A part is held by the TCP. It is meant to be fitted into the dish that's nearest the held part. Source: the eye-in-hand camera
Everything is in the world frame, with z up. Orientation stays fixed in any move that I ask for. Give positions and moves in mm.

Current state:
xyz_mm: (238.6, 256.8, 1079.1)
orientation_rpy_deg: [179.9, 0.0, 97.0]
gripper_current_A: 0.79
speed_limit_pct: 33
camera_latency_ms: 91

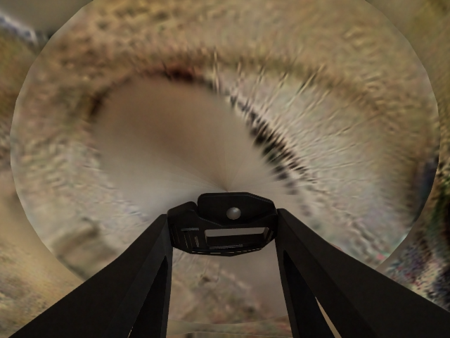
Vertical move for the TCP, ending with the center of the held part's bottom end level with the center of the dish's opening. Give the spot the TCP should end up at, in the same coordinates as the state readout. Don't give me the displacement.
(238.6, 256.8, 1077.4)
